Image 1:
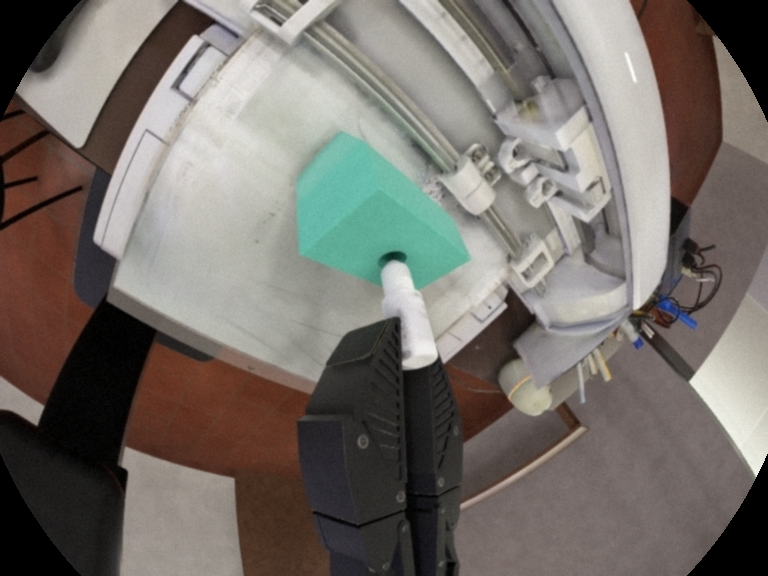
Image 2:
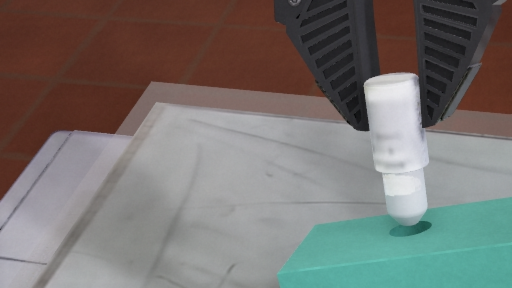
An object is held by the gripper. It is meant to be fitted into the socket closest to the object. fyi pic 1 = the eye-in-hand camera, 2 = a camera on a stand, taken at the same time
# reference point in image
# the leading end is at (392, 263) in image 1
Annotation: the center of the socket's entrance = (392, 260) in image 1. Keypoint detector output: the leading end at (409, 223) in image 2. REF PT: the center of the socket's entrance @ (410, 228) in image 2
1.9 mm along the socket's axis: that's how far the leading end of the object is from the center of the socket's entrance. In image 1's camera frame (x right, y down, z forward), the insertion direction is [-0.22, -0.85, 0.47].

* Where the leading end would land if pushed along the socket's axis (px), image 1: (391, 260)
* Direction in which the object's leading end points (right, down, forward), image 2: [0.16, 0.95, 0.26]
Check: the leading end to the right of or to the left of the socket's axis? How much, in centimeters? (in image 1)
Left, 0.03 cm
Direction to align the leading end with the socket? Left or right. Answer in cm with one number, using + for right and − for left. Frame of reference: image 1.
0.03
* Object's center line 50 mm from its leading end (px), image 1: (415, 358)
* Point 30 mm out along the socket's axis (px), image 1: (407, 314)
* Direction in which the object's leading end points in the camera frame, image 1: [-0.17, -0.81, 0.55]
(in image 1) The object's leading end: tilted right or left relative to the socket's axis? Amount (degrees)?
Right, 2 deg
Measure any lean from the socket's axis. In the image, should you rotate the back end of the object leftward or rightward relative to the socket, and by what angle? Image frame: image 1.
Rightward, 2°
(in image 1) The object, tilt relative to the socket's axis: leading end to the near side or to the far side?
Far side
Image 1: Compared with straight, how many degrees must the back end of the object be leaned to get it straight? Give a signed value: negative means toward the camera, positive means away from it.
+6°
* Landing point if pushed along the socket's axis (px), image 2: (410, 228)
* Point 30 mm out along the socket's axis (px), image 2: (391, 147)
